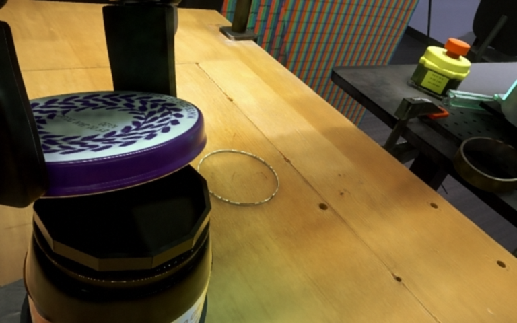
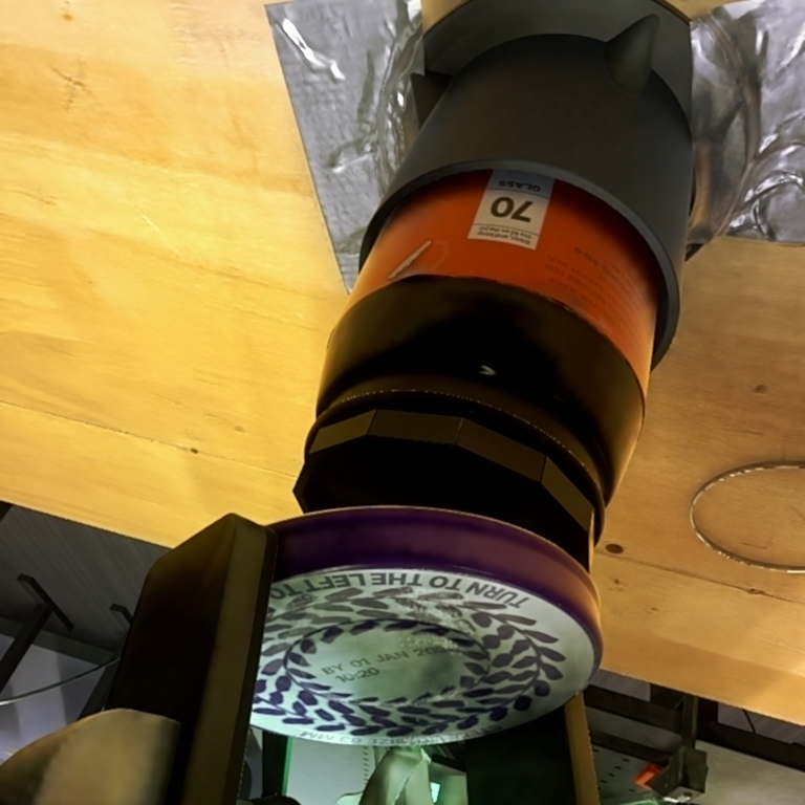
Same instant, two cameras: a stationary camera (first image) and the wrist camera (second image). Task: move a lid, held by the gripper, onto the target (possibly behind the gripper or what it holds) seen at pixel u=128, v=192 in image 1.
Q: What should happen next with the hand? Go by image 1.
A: Tilt the lid's rear end 8° to the right and 16° toward the viewer, pivoting on its leading end. Move the lid 10.9 mm to the right and 5.3 mm away from the viewer. Then push it straight on.
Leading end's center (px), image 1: (94, 143)
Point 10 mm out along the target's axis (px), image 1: (130, 170)
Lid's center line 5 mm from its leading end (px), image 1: (91, 128)
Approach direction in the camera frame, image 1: [-0.23, 0.78, 0.58]
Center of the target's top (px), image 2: (436, 534)
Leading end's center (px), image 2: (387, 624)
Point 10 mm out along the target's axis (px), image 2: (422, 580)
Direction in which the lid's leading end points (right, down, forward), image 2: [-0.01, -0.73, 0.68]
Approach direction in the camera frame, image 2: [0.28, -0.74, 0.61]
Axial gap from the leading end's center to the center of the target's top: 24.9 mm
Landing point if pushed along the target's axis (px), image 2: (427, 498)
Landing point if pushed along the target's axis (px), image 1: (95, 203)
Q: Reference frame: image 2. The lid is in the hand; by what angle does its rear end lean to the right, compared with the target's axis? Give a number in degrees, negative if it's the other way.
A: 17
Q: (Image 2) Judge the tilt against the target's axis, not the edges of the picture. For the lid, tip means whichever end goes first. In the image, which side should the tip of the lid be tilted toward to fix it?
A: Right
